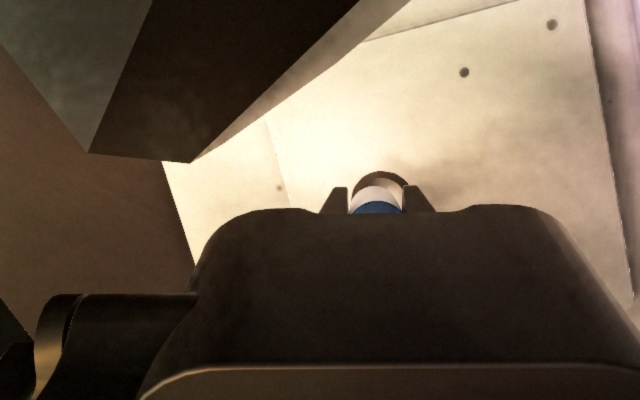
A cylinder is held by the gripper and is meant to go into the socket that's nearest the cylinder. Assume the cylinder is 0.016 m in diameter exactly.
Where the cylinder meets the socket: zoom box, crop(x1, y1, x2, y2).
crop(330, 150, 440, 260)
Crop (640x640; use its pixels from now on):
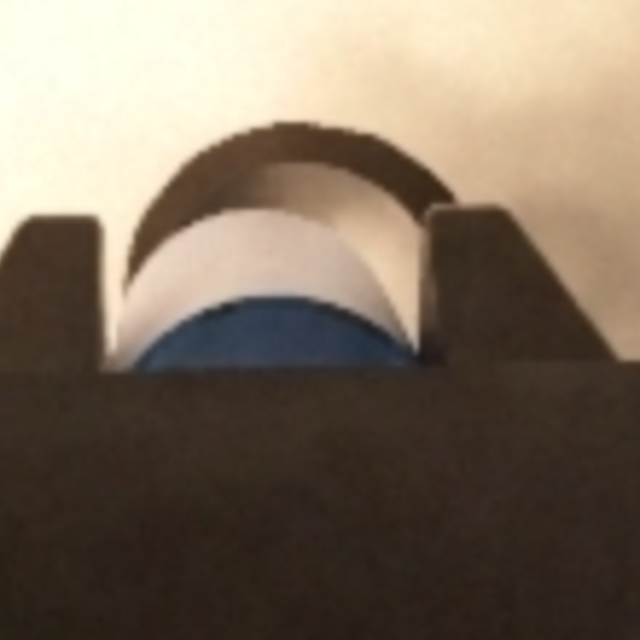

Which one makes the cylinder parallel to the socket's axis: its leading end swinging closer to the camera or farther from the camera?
Closer

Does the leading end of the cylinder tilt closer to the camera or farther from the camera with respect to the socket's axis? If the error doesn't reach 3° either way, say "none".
Farther

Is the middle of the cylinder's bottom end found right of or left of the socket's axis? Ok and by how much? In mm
2 mm left

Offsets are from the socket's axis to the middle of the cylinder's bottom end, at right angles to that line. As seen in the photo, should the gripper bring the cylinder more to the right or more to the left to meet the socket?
It should bring it more to the right.
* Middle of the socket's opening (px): [301, 298]
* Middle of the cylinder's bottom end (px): [256, 349]
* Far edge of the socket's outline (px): [256, 425]
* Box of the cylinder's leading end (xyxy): [116, 209, 396, 487]
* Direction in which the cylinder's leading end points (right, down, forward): [0.06, -0.10, 0.99]
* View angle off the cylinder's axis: 7°
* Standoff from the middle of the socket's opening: 16 mm
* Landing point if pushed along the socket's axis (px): [283, 274]
